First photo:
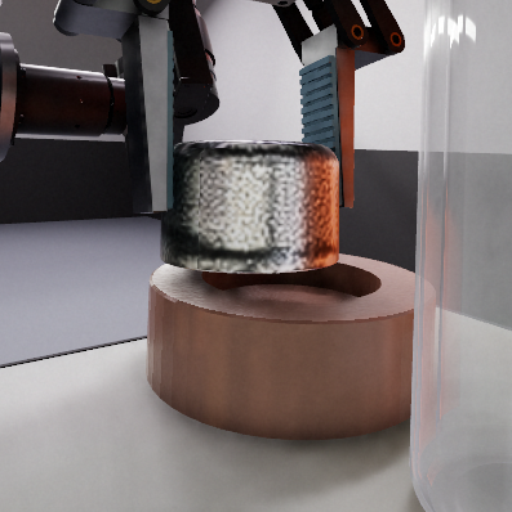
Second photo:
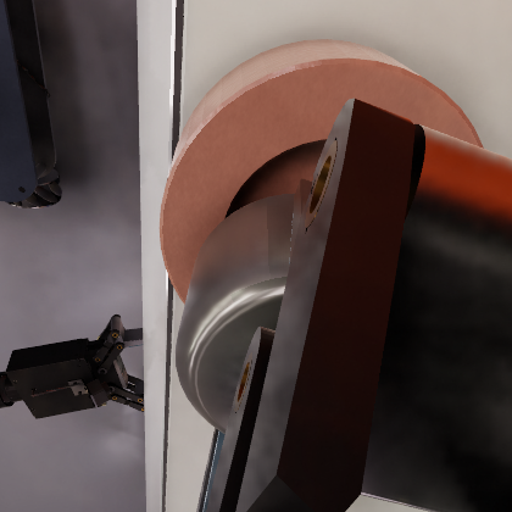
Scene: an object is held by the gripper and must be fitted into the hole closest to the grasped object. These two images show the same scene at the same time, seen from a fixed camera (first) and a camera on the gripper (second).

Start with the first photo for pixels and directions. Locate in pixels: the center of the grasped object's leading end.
(249, 257)
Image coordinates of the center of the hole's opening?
(290, 275)
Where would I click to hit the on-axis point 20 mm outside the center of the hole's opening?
(292, 220)
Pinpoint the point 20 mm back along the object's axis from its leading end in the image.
(250, 202)
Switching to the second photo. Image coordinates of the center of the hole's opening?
(325, 247)
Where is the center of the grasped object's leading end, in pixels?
(294, 290)
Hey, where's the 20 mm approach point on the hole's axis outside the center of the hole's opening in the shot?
(338, 284)
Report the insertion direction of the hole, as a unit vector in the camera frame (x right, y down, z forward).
[-0.08, -0.65, 0.76]
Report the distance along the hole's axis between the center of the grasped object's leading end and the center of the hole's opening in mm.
6.2 mm
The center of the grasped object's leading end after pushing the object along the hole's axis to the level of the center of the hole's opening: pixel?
(292, 279)
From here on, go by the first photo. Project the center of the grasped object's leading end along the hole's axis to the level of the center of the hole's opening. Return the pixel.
(249, 274)
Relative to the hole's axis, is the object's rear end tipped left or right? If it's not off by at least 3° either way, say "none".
none
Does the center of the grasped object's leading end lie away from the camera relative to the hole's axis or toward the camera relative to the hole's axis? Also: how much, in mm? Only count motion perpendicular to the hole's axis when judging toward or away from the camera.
1.6 mm toward
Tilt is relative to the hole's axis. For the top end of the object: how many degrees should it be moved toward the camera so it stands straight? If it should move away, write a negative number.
+3°
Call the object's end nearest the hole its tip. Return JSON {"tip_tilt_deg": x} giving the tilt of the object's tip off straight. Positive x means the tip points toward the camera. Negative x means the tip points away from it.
{"tip_tilt_deg": 3}
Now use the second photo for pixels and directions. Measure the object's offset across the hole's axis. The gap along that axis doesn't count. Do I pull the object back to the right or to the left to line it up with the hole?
right
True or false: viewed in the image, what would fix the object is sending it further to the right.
True
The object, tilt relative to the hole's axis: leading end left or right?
Right
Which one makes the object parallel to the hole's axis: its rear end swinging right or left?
Right
